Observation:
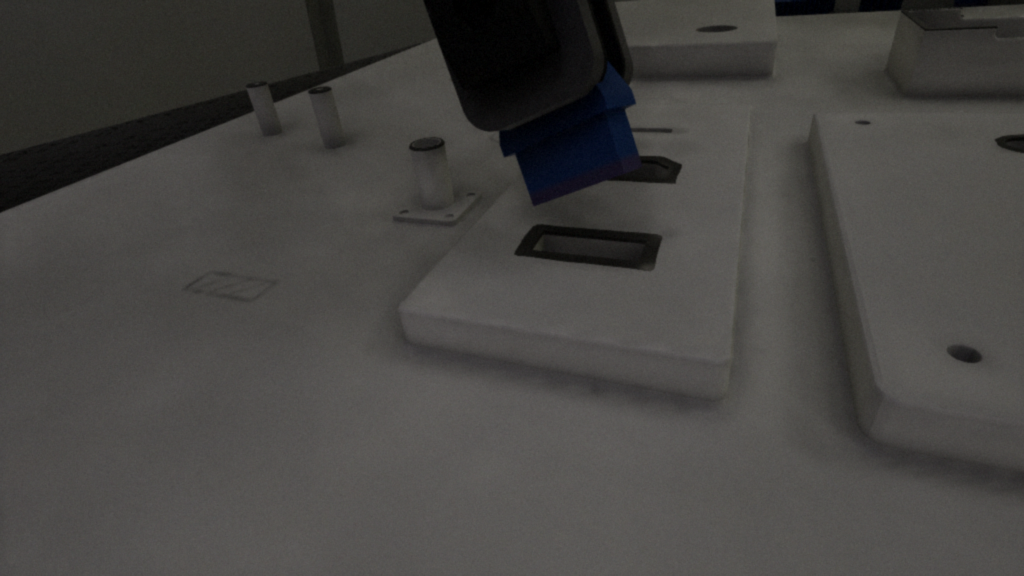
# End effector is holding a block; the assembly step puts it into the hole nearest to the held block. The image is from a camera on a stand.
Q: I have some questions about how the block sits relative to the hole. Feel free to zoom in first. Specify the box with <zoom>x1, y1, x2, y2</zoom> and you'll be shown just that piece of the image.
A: <zoom>490, 60, 730, 300</zoom>
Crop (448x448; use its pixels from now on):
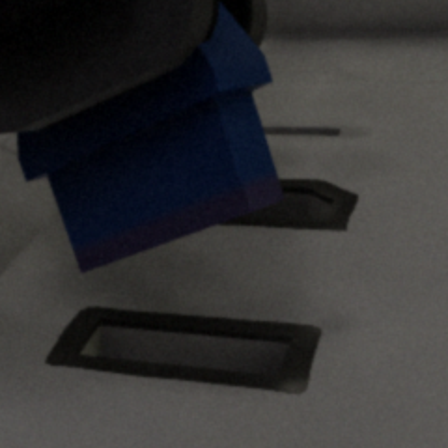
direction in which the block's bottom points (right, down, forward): [0.34, 0.93, 0.13]
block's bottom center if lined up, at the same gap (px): (179, 238)
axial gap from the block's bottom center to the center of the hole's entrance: 10.9 mm
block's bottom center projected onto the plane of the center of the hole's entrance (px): (181, 345)
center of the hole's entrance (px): (182, 345)
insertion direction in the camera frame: [0.10, 0.83, 0.55]
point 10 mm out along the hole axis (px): (180, 247)
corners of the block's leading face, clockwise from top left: (80, 273), (118, 259), (285, 199), (251, 212)
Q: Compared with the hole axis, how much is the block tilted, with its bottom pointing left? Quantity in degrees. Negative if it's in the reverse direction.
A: -17
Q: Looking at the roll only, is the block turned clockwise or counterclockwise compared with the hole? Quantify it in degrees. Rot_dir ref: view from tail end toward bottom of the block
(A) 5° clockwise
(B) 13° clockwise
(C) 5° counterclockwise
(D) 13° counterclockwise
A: B
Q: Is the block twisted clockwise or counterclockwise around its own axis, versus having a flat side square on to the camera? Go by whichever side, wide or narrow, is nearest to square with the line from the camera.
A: clockwise
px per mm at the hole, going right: 10.6
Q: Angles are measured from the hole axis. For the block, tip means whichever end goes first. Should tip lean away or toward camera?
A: away
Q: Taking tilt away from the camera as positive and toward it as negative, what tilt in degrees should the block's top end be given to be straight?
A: -23°
